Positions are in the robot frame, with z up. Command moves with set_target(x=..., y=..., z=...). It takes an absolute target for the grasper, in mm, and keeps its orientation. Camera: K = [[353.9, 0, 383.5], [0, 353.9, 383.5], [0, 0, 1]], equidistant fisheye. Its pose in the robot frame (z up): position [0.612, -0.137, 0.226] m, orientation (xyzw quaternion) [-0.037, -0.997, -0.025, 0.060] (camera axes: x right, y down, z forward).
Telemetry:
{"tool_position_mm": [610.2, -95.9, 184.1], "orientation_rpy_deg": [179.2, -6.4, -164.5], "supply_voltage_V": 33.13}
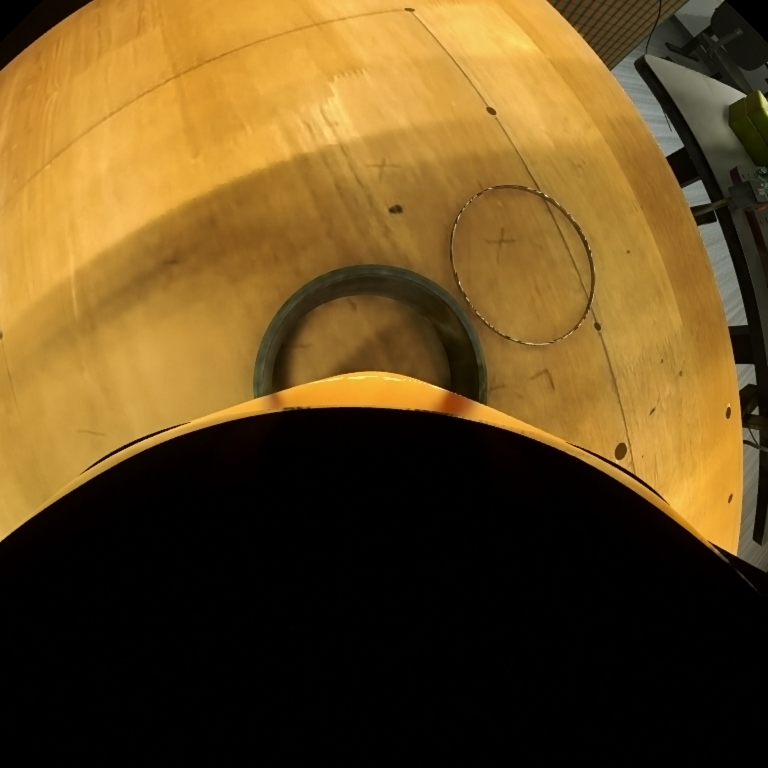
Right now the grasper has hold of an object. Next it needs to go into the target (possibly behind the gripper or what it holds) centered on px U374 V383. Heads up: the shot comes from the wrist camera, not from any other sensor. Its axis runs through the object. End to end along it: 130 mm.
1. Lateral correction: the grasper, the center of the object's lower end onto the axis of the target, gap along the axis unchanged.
set_target(x=606.7, y=-127.3, z=184.1)
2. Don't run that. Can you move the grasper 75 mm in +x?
set_target(x=685.2, y=-95.9, z=184.1)
